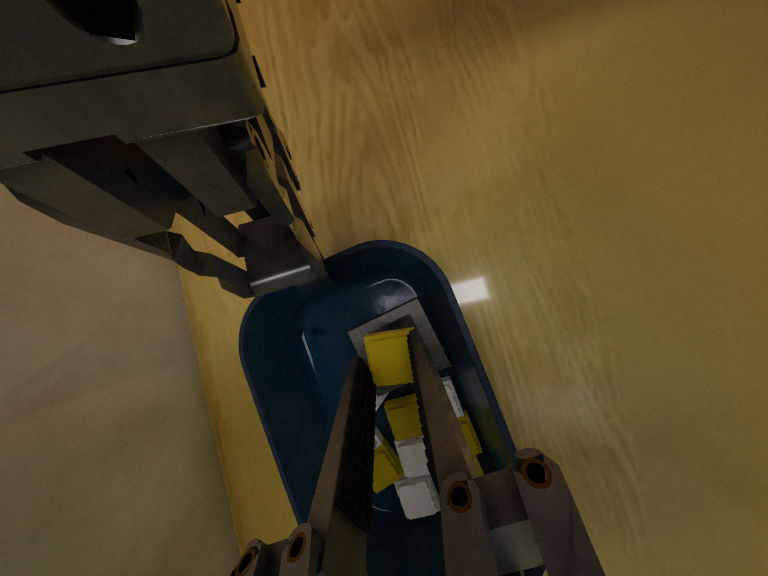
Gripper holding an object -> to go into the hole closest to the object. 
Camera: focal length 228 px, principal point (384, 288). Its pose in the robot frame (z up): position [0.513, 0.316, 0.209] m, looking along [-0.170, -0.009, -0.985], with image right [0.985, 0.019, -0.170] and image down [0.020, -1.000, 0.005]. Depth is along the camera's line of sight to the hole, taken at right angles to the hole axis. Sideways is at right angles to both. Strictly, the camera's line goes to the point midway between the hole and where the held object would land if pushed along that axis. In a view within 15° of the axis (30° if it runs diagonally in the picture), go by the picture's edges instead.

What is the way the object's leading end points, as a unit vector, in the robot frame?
[0.01, 0.02, -1.00]

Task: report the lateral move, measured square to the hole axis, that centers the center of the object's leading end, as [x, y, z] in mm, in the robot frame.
[-0.4, -1.7, 0.0]

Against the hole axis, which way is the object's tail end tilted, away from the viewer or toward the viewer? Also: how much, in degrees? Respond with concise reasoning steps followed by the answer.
Leading end at (394, 354)
10 mm back along its center line: (392, 359)
If it were straight, that would be at (392, 359)
The difference has a component of 0.3 px away from the viewer
At about 1.63 px/mm, that's 0.3 / 1.63 = 0.2 mm
Its tail end leans asin(0.2 / 10) = 1° that way, so its leading end points toward the viewer
Answer: 1 degree away

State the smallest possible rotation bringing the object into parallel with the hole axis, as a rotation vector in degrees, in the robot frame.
[-1, 1, 0]

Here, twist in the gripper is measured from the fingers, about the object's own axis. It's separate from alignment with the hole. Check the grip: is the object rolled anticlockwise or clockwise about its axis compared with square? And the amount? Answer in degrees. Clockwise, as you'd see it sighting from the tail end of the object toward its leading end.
17 degrees clockwise

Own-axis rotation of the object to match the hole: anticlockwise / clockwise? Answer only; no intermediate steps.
anticlockwise

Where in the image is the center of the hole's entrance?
(399, 344)

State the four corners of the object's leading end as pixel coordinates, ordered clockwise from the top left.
(367, 333), (414, 326), (423, 375), (375, 380)

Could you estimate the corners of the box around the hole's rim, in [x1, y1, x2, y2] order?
[368, 313, 431, 375]

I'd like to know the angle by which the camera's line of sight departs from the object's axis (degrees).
19

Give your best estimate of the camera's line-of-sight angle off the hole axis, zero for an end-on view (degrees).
15

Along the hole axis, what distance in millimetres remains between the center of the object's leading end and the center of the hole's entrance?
Unclear from this far: probably 20 to 39 mm. A closer look would help.

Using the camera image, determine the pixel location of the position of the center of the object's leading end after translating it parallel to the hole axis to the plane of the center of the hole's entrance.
(399, 342)

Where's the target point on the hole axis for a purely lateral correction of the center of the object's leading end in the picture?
(393, 356)
